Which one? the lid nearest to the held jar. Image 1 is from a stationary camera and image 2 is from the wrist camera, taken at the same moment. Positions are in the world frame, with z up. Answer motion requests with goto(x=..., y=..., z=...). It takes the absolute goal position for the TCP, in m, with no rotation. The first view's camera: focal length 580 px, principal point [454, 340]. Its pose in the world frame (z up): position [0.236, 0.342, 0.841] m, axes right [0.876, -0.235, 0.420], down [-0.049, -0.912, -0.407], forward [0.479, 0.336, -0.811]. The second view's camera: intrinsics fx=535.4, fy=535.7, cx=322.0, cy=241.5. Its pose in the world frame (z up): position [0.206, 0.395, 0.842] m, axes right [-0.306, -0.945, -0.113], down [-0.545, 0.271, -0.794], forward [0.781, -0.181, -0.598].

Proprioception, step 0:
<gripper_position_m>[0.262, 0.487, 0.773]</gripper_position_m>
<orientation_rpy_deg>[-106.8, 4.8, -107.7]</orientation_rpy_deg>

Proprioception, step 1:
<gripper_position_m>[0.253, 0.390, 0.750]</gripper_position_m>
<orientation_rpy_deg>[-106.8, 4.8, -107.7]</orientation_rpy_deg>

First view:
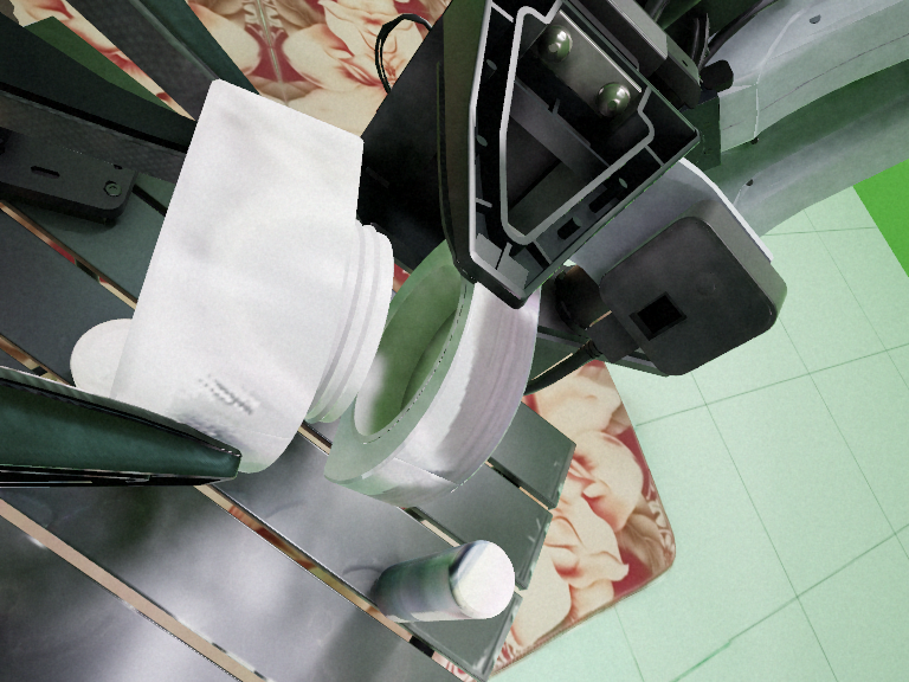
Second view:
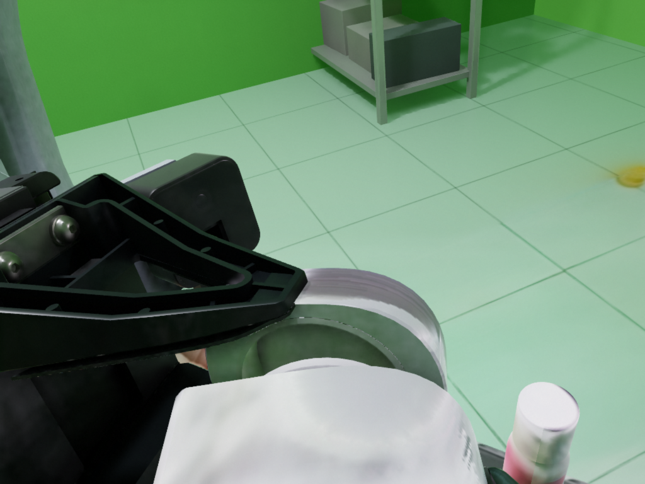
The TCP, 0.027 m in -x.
goto(x=0.226, y=0.390, z=0.750)
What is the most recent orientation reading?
[-106.8, 4.8, -107.7]
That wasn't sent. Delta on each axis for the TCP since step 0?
[-0.009, -0.097, -0.023]
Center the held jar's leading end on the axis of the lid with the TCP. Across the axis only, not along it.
goto(x=0.254, y=0.394, z=0.746)
